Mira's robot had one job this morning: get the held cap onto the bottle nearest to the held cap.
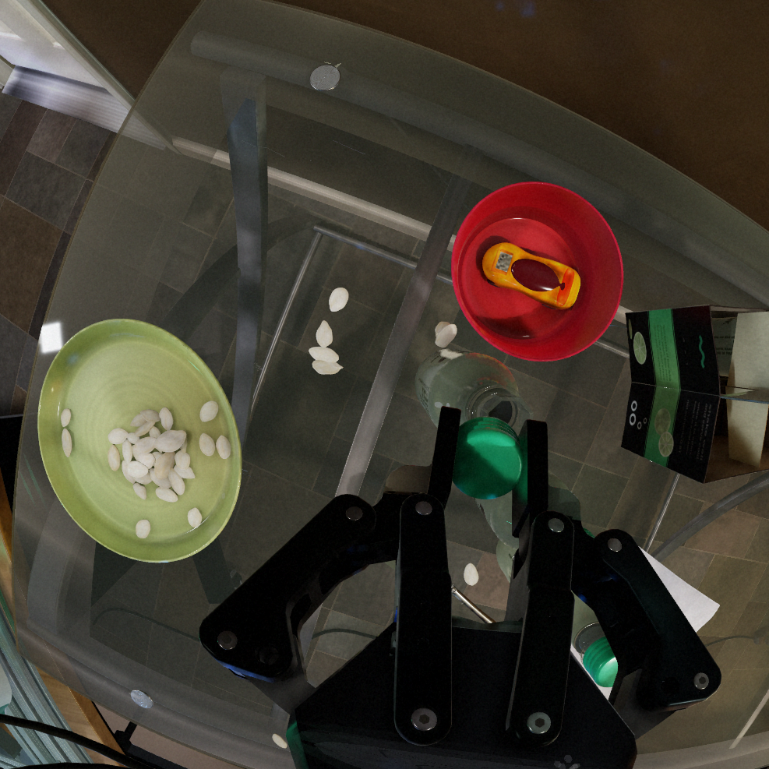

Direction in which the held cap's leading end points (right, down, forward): [-0.02, -0.13, 0.99]
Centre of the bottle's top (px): (508, 422)
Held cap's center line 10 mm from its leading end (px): (485, 459)
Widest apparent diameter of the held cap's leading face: 71 px
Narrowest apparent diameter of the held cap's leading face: 64 px
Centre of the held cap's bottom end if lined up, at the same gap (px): (513, 425)

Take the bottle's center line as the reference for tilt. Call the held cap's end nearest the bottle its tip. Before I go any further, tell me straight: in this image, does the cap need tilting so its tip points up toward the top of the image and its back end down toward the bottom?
No
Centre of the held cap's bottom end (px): (484, 448)
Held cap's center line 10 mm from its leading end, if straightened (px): (490, 455)

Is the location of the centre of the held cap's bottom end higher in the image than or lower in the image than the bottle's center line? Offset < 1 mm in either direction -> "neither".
Lower
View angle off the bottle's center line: 19°
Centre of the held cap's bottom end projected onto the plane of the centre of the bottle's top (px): (480, 444)

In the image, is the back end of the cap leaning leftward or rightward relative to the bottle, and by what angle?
Leftward, 9°

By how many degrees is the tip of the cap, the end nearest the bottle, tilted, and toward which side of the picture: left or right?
9° to the right

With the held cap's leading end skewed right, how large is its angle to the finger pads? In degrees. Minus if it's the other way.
1
